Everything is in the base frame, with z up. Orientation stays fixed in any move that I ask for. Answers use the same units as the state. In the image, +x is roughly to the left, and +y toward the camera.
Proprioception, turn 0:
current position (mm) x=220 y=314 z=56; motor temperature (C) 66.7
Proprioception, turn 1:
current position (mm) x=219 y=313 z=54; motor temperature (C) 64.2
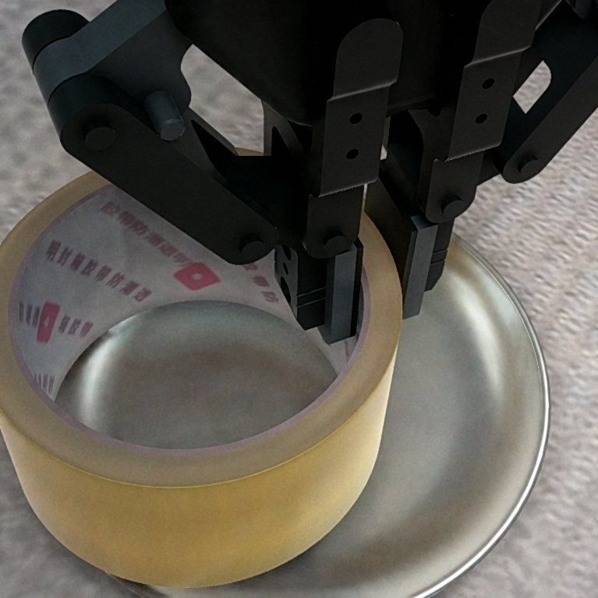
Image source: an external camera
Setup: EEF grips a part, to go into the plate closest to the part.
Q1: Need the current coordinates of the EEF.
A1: x=219 y=313 z=54
